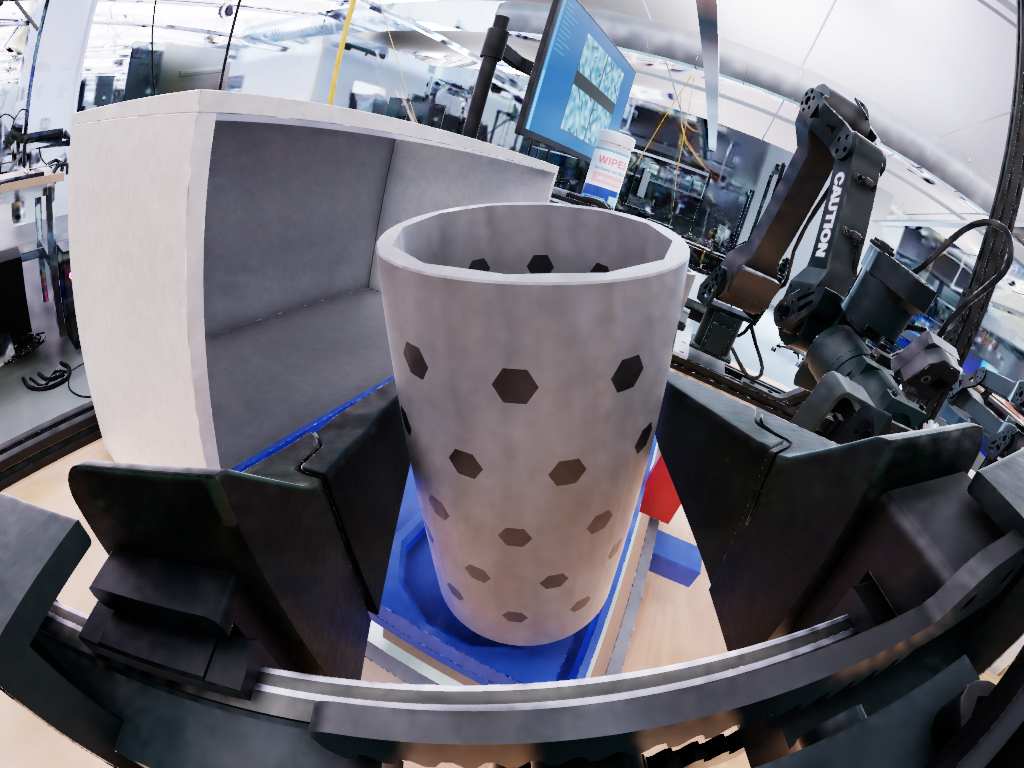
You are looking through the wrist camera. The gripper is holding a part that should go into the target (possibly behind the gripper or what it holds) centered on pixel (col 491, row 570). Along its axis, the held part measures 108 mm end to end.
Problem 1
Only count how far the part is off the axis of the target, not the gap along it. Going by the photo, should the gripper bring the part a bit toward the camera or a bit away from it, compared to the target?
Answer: A bit away from the camera, 4 mm.

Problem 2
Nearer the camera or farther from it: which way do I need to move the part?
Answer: Farther from it.

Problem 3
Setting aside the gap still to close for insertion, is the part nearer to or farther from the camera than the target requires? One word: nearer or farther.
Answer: nearer

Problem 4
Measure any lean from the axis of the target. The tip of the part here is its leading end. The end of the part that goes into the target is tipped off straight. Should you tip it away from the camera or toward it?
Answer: toward

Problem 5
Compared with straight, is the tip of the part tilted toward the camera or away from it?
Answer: The tip is tilted 10° away from the camera.

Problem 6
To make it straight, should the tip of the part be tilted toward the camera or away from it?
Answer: The tip should be tilted 10° toward the camera.

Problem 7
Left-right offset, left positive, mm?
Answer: -11 mm

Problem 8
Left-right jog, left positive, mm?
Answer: 11 mm

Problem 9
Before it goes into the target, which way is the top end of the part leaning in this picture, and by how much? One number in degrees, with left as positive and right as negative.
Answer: 12°
